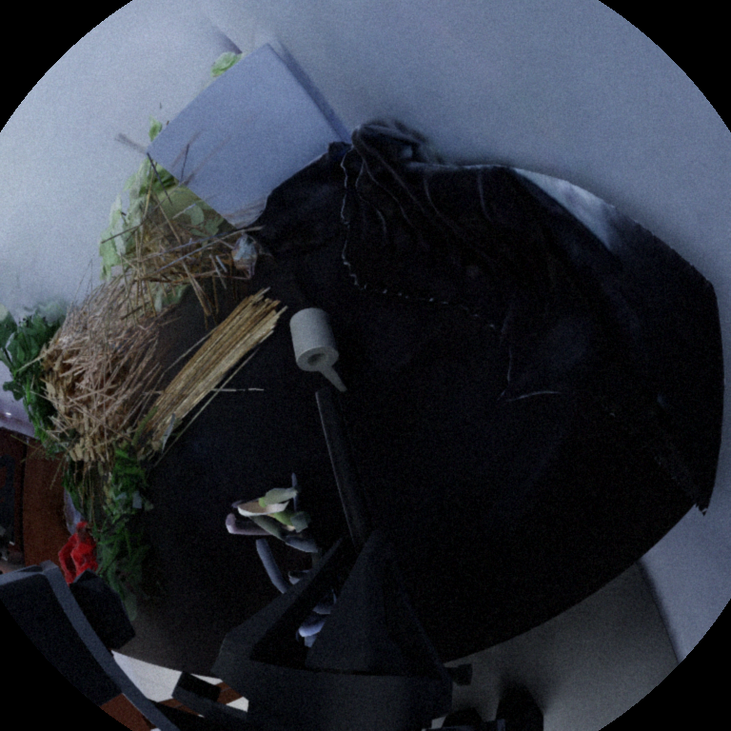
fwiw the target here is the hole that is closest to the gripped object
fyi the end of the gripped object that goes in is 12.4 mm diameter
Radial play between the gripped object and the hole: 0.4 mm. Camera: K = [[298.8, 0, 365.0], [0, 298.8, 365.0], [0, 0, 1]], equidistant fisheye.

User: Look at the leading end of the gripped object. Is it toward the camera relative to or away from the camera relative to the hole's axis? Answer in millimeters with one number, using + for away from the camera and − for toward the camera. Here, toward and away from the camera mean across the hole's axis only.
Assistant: 2.0
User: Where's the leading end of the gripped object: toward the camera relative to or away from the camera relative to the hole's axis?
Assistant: away
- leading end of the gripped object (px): [326, 391]
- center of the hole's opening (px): [318, 359]
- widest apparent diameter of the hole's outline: 22 px
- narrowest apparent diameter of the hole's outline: 12 px
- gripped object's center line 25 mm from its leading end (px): [336, 432]
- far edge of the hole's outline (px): [319, 365]
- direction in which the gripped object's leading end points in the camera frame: [-0.27, -0.82, 0.50]
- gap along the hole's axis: 21.0 mm
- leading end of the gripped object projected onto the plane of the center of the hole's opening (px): [318, 361]
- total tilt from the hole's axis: 1 deg
